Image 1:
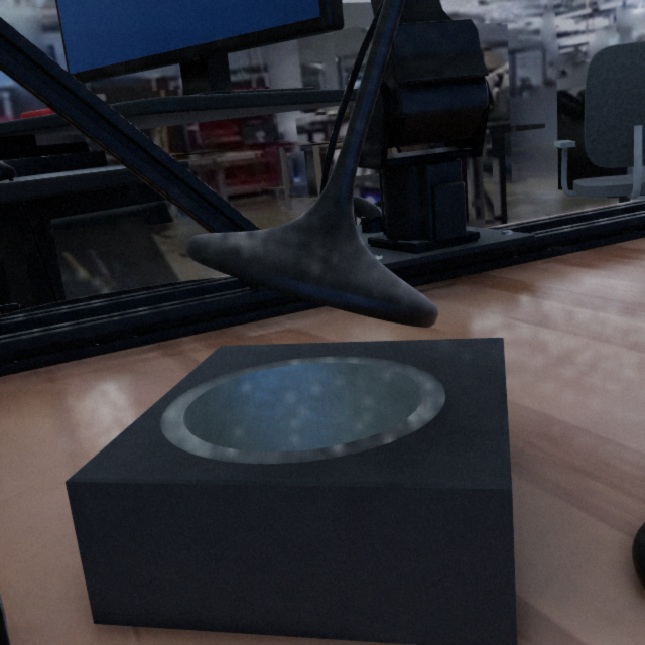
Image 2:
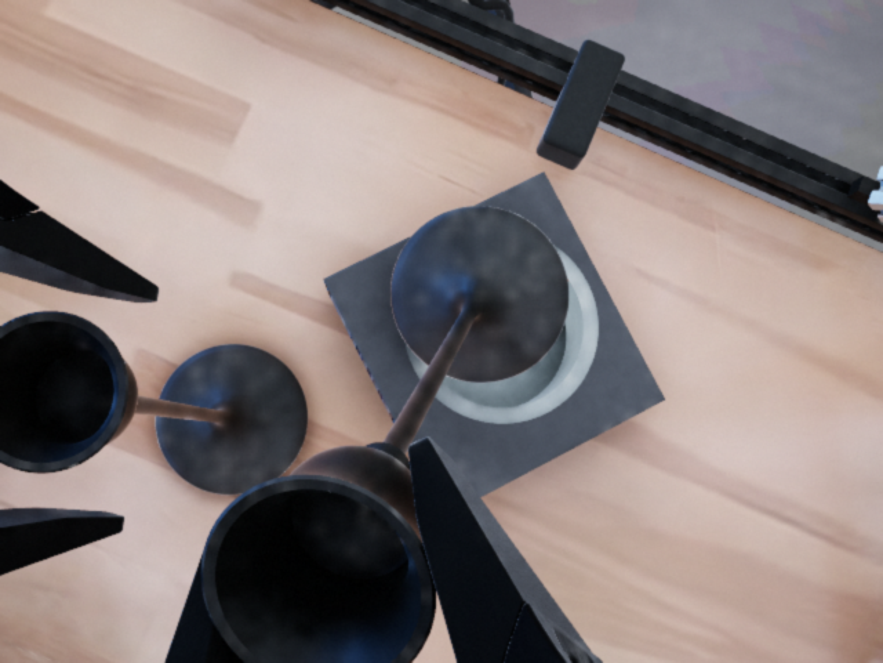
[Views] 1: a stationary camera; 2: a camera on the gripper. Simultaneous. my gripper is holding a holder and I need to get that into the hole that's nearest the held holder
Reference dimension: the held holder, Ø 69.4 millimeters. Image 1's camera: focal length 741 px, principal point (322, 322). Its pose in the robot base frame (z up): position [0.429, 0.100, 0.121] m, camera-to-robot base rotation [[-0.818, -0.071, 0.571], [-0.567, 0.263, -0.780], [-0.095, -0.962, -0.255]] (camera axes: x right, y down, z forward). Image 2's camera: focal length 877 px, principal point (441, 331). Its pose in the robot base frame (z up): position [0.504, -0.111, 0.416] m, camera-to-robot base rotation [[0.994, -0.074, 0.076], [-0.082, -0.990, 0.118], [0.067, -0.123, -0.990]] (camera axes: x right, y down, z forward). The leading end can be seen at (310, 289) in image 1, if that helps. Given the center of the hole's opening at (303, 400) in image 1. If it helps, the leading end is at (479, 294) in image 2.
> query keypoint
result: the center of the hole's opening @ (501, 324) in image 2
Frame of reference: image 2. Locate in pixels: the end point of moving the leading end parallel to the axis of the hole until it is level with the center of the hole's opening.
(470, 308)

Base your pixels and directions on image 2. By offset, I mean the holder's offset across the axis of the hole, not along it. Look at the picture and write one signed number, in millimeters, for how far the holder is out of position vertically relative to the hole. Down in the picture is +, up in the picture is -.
-6.8 mm

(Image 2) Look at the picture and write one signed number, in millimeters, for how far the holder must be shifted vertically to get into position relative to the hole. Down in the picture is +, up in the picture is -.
+6.8 mm

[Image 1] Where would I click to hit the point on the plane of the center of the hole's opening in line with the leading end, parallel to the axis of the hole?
(323, 416)

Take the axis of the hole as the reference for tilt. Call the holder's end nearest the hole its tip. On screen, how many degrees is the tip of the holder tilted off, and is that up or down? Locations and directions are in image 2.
20°, up

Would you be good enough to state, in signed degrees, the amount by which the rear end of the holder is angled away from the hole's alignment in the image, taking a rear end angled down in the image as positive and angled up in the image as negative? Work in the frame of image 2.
+20°

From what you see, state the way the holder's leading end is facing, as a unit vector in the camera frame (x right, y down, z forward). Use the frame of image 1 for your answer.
[-0.28, 0.95, 0.12]

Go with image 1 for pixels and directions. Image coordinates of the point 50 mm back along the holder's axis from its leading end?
(363, 106)

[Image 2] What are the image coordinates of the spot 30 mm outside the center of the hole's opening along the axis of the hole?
(511, 314)

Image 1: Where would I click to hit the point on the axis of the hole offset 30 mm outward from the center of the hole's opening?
(292, 304)

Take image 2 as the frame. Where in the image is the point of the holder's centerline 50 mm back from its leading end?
(464, 321)

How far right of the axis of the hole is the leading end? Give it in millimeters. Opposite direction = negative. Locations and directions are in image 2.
-13.7

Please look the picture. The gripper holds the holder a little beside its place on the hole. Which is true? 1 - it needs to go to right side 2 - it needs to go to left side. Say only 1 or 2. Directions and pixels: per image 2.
1

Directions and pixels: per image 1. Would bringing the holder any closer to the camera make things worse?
Yes

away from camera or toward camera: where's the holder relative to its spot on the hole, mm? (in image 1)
toward camera, 14.3 mm
